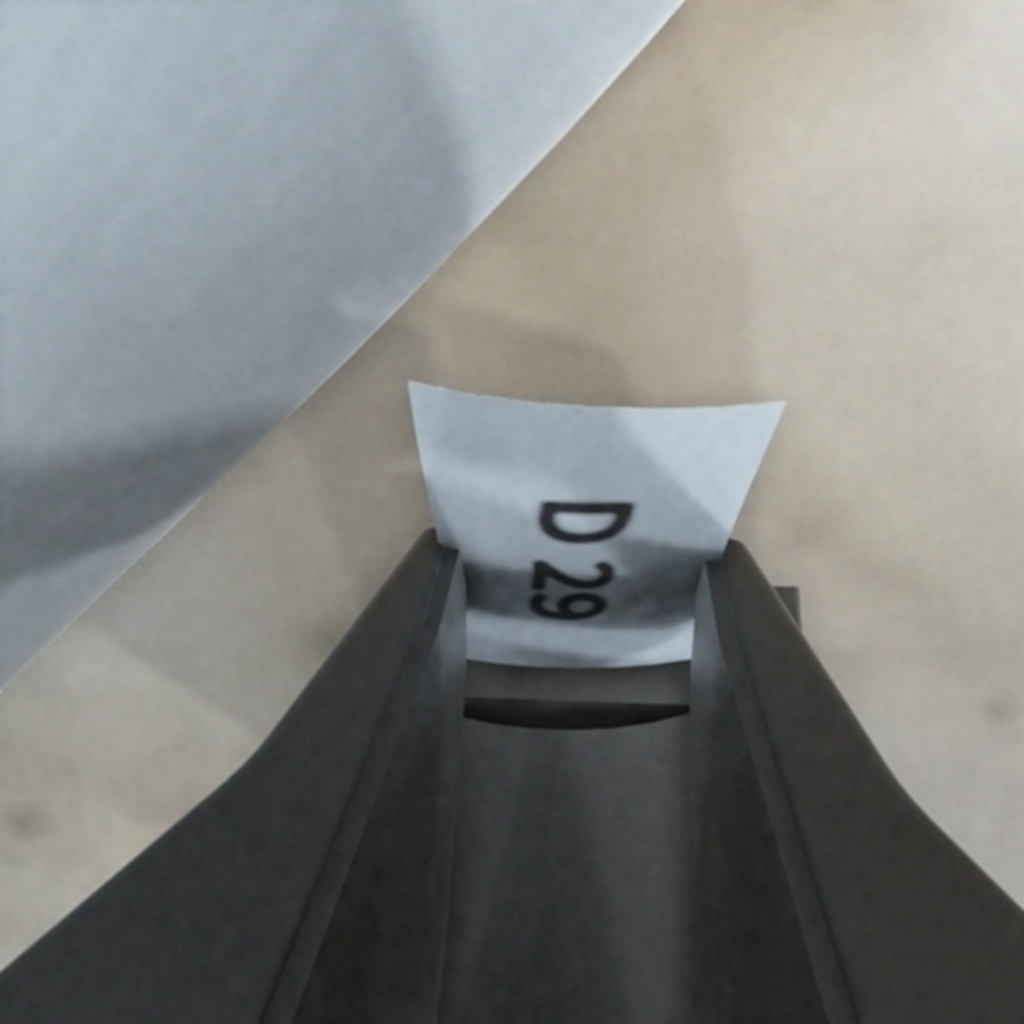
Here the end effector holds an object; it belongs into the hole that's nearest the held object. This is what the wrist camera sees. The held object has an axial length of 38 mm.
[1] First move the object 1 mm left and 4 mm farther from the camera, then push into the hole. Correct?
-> Not yet. That move goes the wrong way. Tilt the object's tail end 4.3° left, pivoting on its leading end. Shift the object 1 mm left and 4 mm closer to the camera. Then push it straight in.
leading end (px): [573, 664]
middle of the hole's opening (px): [568, 715]
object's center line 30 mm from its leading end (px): [594, 475]
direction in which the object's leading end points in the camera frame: [0.01, 0.47, 0.88]
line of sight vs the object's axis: 20.8°
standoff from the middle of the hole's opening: 2 mm
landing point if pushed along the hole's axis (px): [574, 672]
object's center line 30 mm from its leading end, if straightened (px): [554, 468]
